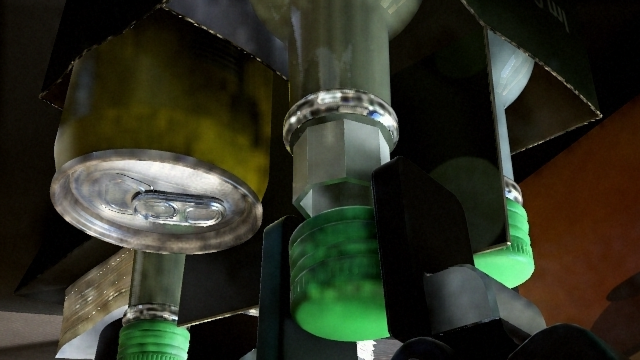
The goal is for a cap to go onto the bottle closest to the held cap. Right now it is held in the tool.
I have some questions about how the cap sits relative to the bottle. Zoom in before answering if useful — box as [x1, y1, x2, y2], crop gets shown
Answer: [230, 110, 480, 360]
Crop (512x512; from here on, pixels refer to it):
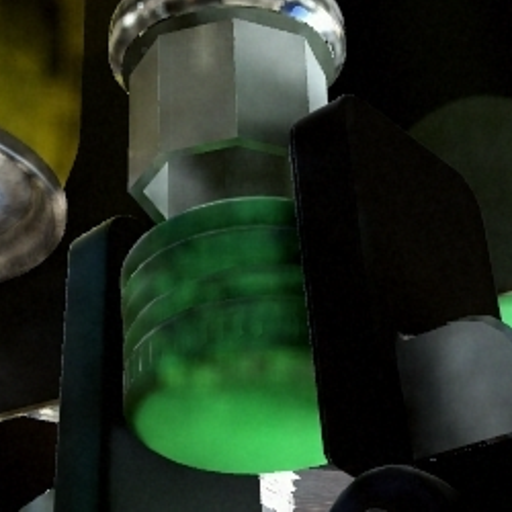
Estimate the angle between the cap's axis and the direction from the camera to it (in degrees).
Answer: 57.3°
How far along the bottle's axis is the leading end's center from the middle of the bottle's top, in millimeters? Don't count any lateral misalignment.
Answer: 7.2 mm
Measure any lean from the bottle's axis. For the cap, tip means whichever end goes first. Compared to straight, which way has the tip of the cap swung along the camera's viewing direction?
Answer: Away from the camera
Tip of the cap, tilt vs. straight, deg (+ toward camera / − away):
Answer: -6.3°
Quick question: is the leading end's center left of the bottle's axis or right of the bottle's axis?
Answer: right
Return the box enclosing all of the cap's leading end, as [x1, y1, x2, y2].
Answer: [122, 186, 381, 327]
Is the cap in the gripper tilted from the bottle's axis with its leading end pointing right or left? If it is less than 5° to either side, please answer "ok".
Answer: ok
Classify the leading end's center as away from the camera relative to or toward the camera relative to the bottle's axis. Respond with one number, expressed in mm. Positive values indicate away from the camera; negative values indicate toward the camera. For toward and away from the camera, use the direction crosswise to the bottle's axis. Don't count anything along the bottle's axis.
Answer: 1.5
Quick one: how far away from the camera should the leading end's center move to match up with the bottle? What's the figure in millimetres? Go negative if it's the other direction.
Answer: -1.5
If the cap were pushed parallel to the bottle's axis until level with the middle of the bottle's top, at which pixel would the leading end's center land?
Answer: [249, 199]
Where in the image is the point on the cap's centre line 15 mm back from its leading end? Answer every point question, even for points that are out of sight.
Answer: [260, 400]
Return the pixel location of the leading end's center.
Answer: [251, 262]
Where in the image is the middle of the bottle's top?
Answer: [232, 192]
